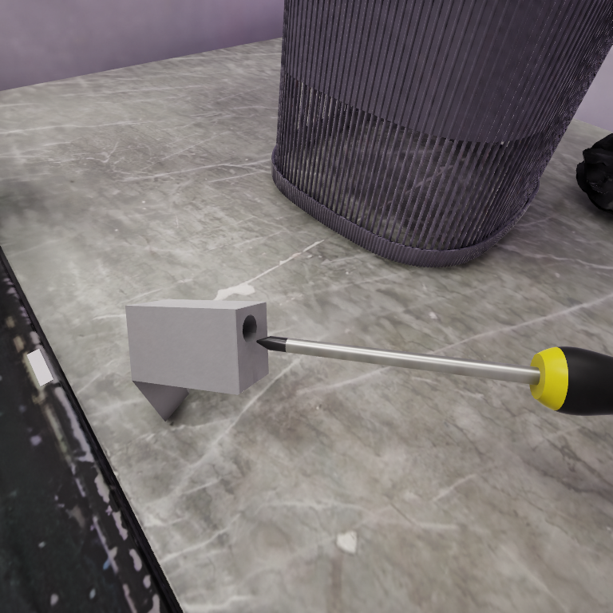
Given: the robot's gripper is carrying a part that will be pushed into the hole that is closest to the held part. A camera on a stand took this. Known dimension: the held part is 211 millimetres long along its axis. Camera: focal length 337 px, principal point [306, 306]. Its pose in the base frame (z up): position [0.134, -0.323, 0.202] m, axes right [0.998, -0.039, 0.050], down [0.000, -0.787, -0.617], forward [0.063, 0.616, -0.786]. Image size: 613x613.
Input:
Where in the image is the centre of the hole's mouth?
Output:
[249, 328]
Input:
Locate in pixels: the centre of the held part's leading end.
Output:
[256, 341]
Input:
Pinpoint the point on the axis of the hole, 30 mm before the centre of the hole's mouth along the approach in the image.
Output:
[317, 332]
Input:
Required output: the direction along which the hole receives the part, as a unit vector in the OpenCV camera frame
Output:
[-0.94, -0.03, 0.35]
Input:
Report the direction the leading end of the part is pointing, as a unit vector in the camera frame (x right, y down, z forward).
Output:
[-0.95, -0.08, 0.30]
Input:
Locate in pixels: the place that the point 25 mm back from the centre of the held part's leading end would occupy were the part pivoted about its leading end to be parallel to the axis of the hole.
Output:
[313, 345]
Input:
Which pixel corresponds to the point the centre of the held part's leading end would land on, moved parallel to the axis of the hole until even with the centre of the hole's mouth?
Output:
[250, 340]
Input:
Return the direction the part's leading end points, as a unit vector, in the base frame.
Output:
[-0.93, 0.28, -0.23]
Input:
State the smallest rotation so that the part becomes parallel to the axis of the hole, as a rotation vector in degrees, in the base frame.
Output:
[-1, -4, 0]
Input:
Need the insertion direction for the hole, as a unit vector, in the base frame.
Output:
[-0.91, 0.27, -0.31]
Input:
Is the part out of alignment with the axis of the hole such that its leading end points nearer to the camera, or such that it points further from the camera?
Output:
nearer
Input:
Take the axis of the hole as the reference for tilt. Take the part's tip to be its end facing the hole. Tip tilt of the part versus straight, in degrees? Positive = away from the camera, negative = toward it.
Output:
-3°
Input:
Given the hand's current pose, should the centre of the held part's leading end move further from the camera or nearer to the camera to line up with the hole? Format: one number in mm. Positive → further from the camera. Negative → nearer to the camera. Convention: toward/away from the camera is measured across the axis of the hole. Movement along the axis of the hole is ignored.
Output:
-1
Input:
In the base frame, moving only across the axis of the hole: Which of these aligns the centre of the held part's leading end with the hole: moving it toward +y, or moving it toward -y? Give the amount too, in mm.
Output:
4 mm +y
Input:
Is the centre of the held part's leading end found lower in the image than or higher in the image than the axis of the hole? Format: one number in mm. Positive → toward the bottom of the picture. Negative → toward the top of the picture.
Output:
+5
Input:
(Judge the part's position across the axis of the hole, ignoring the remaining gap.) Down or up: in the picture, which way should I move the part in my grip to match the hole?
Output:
up
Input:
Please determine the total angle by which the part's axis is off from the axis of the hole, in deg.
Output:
4
